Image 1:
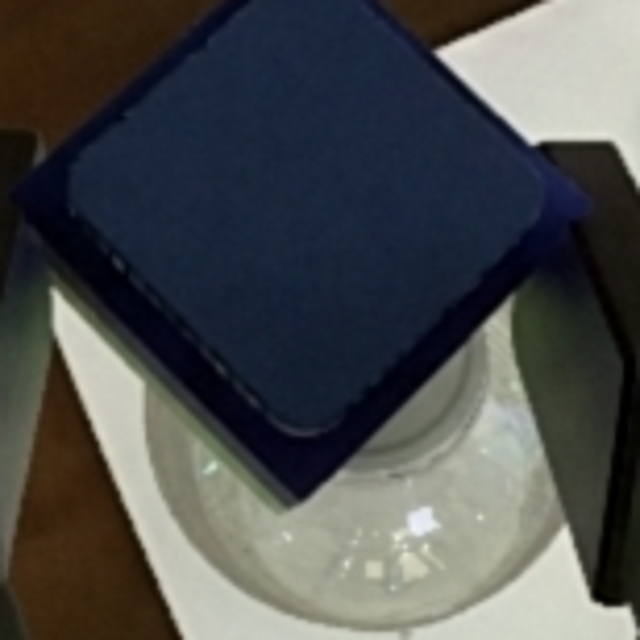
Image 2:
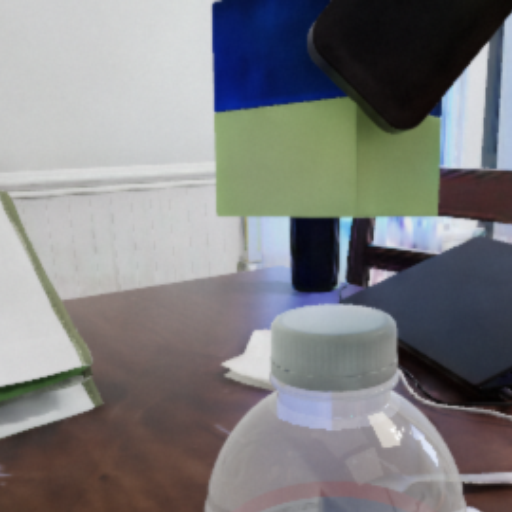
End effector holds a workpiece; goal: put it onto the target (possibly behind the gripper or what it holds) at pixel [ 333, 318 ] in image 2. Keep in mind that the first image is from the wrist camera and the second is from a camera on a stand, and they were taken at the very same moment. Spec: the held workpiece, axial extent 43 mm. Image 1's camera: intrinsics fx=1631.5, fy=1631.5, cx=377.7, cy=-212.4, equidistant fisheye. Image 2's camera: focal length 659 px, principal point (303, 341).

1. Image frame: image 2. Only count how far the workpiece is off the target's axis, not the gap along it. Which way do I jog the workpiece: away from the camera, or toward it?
away
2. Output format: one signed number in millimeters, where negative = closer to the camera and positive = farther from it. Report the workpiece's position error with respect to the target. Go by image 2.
-7.7
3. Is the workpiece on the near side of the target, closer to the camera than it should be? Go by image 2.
Yes
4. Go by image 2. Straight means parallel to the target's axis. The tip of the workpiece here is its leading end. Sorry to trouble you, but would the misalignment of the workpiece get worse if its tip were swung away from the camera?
No
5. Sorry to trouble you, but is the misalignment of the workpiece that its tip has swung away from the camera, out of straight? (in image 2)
No
